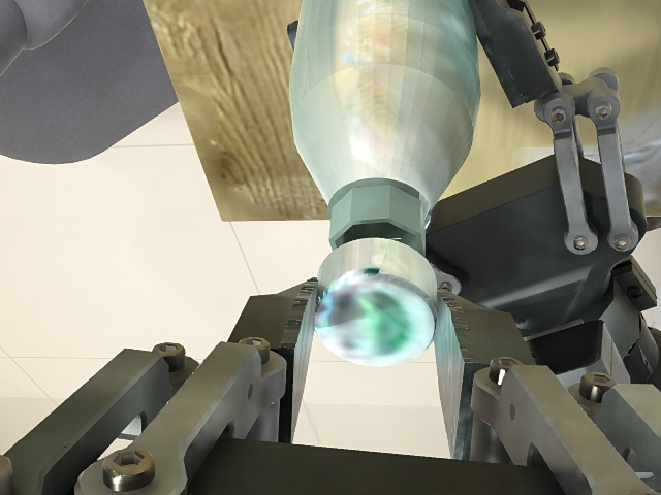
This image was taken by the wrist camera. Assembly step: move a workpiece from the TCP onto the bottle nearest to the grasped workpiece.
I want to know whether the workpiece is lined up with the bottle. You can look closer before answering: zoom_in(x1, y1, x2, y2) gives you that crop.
zoom_in(290, 170, 480, 360)
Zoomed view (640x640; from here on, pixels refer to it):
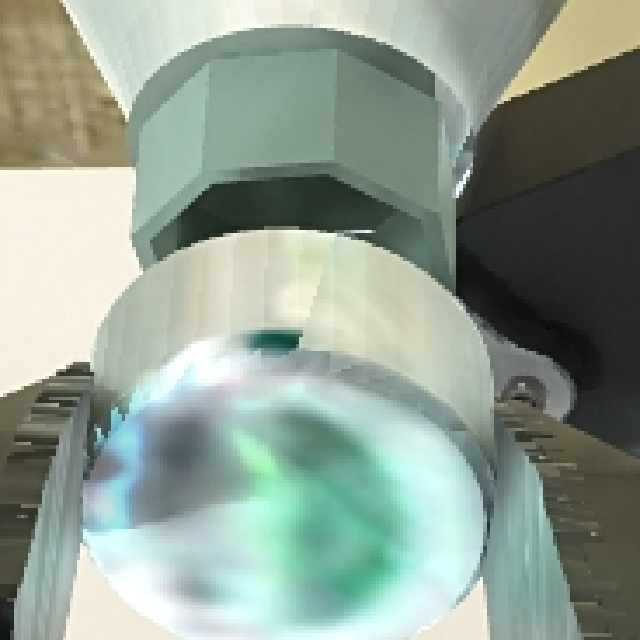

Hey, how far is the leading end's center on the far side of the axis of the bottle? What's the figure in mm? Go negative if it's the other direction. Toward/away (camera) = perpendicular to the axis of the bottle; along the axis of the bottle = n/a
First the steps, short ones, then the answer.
Leading end at [290, 385], bottle at [293, 266]
Gap along the axis ≈ 9.7 mm
Pushed straight on, it lands at [295, 283]
Its miss has a component of 17.1 px to the far side
Scale that way ≈ 8.06 px/mm
Offset = 17.1 / 8.06 = 2.1 mm
Final answer: 2.1

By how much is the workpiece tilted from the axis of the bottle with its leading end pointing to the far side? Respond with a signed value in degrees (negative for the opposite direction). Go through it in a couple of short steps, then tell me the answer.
If it were straight, the workpiece would be seen about 54° from end-on
It's seen about 41° from end-on
Its back end leans 54 - 41 = 13° to the near side, so its leading end points to the far side
Final answer: 13
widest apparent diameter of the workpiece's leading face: 403 px
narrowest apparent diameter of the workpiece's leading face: 306 px
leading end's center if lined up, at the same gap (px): [287, 369]
